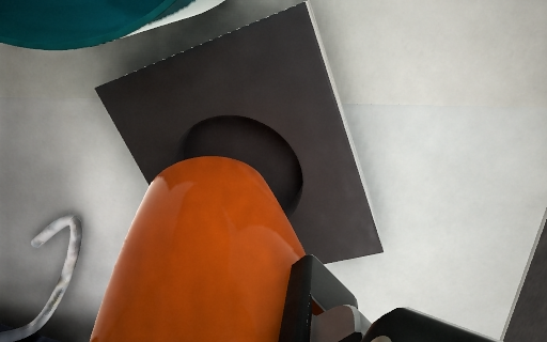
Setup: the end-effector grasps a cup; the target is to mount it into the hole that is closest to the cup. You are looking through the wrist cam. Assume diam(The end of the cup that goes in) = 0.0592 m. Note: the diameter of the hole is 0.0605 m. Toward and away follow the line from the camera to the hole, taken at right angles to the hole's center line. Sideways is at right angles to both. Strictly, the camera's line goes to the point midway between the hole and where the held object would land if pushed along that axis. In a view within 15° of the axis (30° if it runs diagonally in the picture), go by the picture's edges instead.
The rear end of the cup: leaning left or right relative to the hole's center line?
Right

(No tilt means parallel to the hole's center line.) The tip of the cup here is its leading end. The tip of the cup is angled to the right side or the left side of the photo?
It is angled to the left side.

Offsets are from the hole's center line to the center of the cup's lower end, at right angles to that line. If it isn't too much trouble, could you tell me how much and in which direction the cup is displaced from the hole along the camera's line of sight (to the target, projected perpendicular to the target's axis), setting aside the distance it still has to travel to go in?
8.0 mm away from the camera

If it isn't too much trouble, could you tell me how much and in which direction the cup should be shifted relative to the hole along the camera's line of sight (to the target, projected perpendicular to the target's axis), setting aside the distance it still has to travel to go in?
8.0 mm toward the camera

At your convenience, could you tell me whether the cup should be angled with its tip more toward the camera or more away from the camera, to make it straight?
Away

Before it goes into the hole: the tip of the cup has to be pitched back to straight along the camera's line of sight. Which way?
Away from the lens
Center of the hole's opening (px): [235, 180]
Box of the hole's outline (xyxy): [170, 115, 303, 236]
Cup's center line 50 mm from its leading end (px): [215, 310]
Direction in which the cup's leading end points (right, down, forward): [-0.16, -0.69, 0.70]
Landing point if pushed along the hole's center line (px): [216, 187]
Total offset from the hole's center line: 10.0 mm
